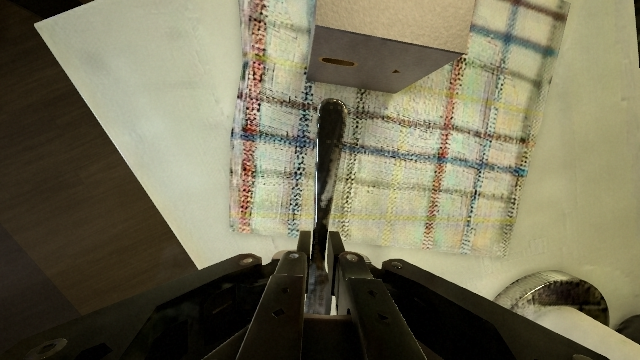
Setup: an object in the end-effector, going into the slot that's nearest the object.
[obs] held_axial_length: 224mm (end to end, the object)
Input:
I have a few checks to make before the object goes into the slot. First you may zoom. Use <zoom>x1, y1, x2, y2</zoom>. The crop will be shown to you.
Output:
<zoom>230, 10, 410, 190</zoom>
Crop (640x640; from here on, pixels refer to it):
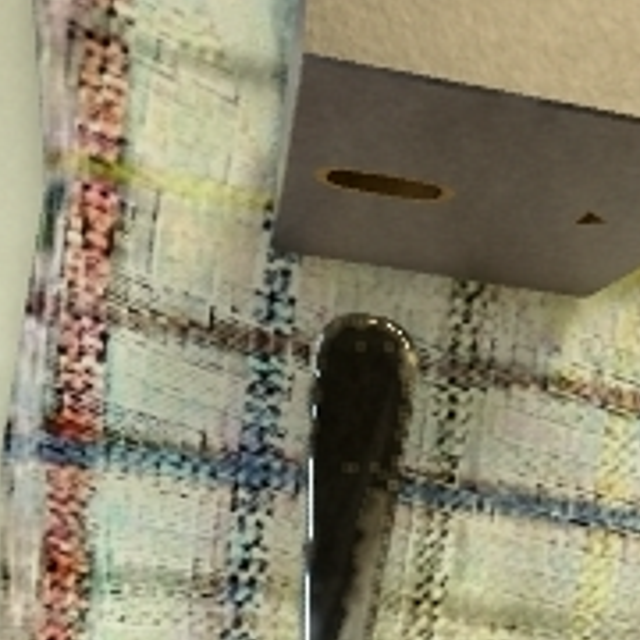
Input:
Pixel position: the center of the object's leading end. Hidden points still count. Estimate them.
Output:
(369, 315)
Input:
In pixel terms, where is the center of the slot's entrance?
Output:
(384, 185)
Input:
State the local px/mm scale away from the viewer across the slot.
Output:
2.8
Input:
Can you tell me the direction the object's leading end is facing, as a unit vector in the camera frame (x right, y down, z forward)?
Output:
[0.10, -0.99, -0.12]
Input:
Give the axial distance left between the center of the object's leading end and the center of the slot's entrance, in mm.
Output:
22.3
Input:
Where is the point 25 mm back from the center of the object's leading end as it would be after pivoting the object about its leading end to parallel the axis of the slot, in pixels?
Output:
(355, 460)
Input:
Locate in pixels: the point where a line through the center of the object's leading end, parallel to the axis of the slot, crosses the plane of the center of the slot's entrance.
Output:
(383, 177)
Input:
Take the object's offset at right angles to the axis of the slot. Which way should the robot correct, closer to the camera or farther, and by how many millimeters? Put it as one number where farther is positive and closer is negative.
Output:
+2.6 mm
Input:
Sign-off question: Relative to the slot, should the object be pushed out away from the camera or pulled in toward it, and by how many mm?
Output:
Out away from the camera, 2.6 mm
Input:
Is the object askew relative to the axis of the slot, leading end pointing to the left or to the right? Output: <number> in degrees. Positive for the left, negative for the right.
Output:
0
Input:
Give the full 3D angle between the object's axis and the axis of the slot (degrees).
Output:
1
